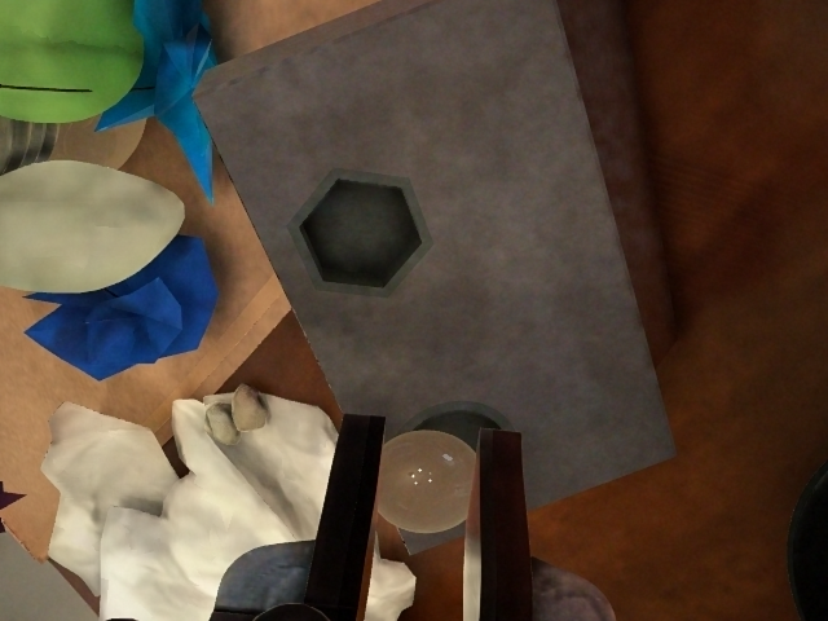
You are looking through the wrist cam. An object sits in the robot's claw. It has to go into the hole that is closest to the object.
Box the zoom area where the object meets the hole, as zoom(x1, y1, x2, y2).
zoom(280, 220, 640, 580)
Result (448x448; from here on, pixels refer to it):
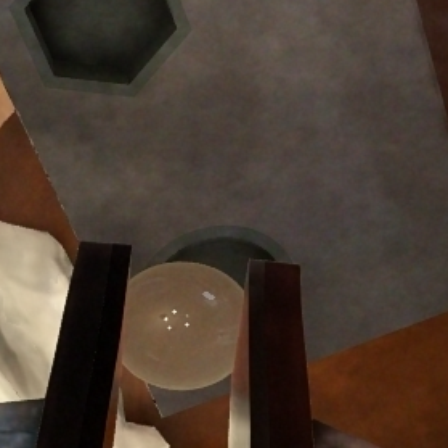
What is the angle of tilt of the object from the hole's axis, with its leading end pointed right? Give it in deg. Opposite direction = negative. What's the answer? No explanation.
11
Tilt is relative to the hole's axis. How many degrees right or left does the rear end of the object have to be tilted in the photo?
11° right.
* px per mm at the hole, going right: 6.4
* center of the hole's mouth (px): [216, 295]
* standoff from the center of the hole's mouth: 16 mm
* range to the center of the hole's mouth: 17.0 cm
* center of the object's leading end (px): [182, 305]
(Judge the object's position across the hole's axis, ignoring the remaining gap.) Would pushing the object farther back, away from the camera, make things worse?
No
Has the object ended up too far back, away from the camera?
No
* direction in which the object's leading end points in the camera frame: [0.05, -0.51, 0.86]
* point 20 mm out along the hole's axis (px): [240, 377]
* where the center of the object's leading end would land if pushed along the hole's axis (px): [167, 242]
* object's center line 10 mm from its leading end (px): [180, 357]
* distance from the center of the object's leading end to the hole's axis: 13 mm
